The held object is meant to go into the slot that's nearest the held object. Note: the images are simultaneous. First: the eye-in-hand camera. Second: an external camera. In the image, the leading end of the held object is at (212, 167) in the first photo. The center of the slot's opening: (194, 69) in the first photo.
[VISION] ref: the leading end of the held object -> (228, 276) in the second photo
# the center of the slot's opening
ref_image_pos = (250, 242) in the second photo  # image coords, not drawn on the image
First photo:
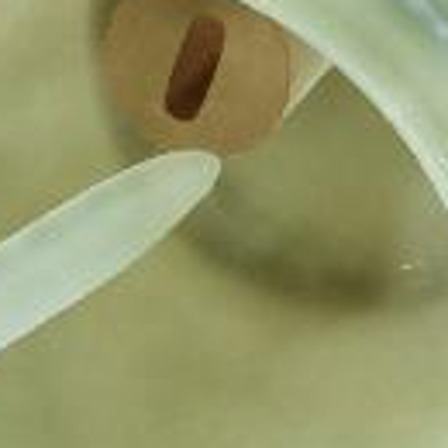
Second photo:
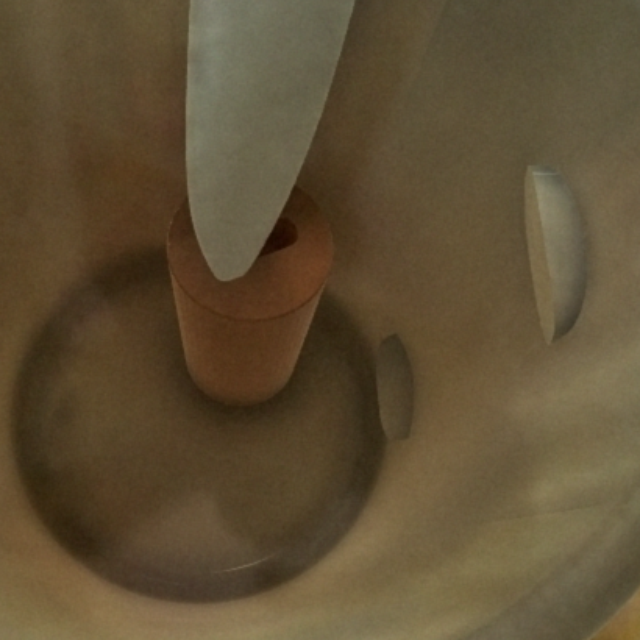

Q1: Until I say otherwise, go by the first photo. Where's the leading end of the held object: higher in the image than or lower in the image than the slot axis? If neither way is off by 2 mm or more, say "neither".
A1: Lower
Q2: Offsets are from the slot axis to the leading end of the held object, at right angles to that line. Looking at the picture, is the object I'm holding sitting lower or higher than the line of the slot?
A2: lower
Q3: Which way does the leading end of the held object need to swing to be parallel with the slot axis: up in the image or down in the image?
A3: Up
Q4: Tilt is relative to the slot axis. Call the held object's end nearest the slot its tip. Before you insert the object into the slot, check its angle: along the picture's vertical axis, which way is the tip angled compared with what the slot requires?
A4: Down
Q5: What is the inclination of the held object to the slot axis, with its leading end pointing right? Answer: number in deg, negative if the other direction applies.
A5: 3
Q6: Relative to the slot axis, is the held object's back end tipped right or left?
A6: Left
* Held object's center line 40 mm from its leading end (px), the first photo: (52, 260)
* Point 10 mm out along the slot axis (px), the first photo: (164, 96)
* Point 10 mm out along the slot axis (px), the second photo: (254, 203)
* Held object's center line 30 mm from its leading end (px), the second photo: (261, 63)
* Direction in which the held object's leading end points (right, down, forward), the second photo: [-0.12, 0.42, 0.90]
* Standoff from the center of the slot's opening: 9 mm
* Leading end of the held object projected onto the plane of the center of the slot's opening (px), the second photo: (227, 305)
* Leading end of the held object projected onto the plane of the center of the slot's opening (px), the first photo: (237, 141)
